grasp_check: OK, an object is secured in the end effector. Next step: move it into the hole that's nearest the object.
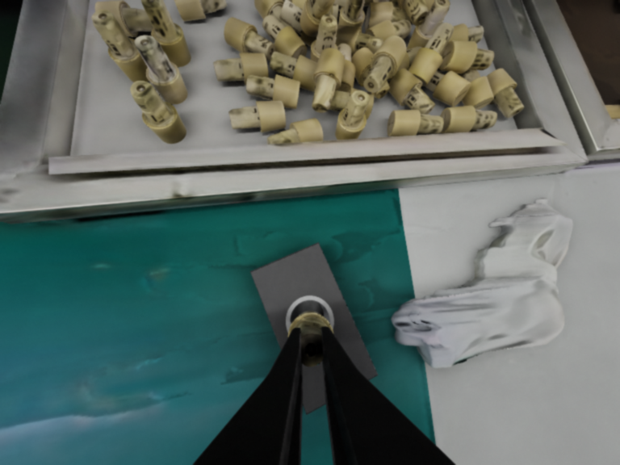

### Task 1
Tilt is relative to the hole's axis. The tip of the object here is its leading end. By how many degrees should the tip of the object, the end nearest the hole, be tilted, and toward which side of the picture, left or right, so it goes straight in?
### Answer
5.1° to the left
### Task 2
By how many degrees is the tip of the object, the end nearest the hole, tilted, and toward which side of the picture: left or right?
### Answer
5.1° to the right
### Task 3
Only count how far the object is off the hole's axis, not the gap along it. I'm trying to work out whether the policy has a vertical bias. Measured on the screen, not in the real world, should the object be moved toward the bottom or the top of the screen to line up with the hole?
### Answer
Top
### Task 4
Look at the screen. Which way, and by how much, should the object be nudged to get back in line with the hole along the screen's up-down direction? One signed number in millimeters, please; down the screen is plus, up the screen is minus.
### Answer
-4.0 mm
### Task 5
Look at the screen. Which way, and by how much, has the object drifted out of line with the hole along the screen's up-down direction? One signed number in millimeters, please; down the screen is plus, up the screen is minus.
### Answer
+4.0 mm
